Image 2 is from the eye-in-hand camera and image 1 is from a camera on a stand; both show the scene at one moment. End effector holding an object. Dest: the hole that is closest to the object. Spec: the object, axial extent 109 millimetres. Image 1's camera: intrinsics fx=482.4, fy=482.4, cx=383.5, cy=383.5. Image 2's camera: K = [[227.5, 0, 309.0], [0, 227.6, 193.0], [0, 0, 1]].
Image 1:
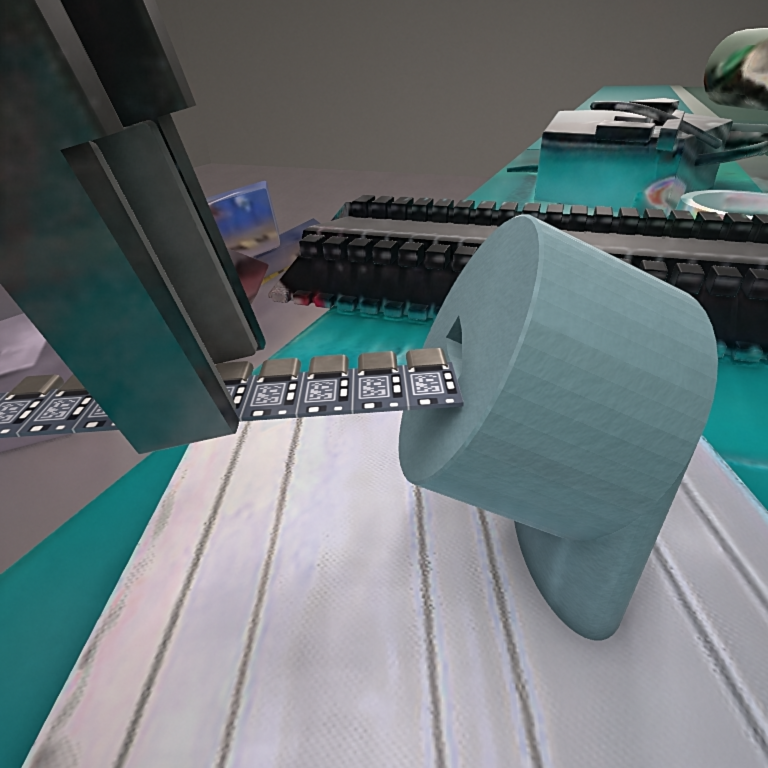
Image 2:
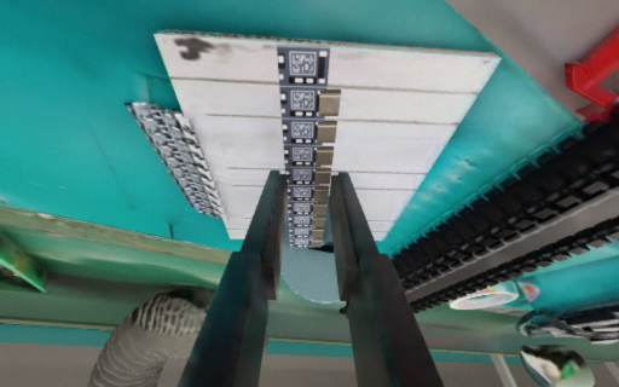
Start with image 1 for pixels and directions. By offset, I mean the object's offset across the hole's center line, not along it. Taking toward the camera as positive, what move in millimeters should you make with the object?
-11.8 mm
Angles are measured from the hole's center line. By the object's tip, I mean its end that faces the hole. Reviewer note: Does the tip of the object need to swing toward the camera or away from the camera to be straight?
The tip needs to swing 7° away from the camera.
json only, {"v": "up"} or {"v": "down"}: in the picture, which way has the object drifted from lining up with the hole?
{"v": "down"}
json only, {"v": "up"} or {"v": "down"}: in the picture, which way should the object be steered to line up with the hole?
{"v": "up"}
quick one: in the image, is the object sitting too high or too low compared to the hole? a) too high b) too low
b
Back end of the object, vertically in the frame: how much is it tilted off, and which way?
27°, down
